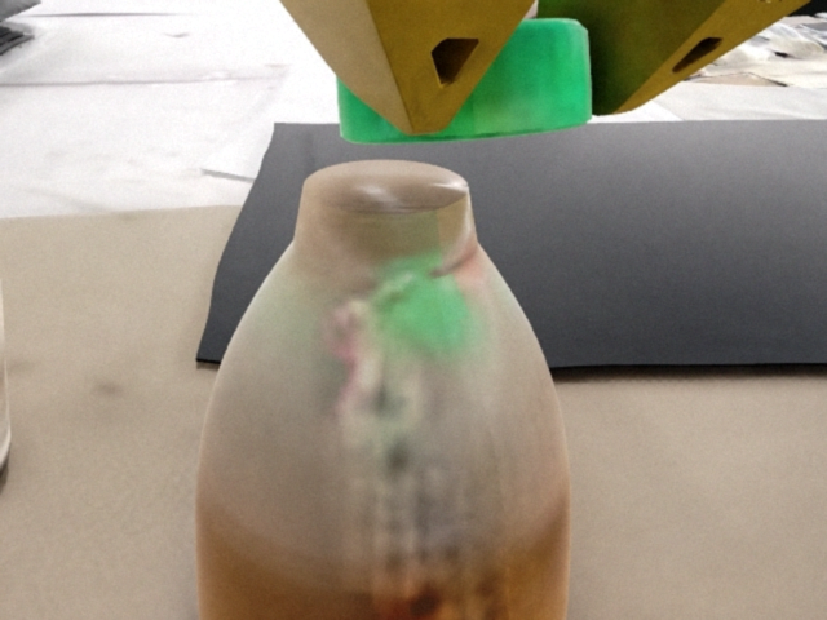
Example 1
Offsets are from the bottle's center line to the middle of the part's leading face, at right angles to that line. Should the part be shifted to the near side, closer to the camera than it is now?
No

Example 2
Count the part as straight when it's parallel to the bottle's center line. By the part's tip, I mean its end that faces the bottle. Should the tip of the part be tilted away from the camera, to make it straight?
Yes

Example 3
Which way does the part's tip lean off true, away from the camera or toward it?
Toward

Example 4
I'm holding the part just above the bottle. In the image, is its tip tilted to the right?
Yes

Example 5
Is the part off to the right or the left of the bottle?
It's off to the right.
